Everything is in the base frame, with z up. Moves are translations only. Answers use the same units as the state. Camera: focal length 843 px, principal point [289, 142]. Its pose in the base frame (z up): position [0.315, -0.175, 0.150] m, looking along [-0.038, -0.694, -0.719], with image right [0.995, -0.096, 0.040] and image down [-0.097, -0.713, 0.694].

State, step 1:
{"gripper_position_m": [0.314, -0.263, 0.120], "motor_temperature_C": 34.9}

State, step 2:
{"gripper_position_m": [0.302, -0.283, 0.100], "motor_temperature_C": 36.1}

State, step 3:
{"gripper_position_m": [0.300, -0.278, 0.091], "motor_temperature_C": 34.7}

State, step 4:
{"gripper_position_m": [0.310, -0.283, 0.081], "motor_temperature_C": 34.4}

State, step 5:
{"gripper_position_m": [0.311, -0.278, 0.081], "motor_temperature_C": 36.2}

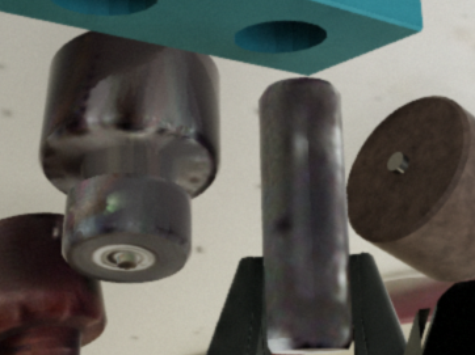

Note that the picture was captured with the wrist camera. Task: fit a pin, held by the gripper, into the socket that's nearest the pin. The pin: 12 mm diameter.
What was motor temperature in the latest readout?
36.2 C
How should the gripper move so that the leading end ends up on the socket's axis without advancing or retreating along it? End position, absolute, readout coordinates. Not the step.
[0.309, -0.277, 0.081]
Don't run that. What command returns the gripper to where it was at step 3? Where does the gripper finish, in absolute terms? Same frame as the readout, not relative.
[0.300, -0.278, 0.091]
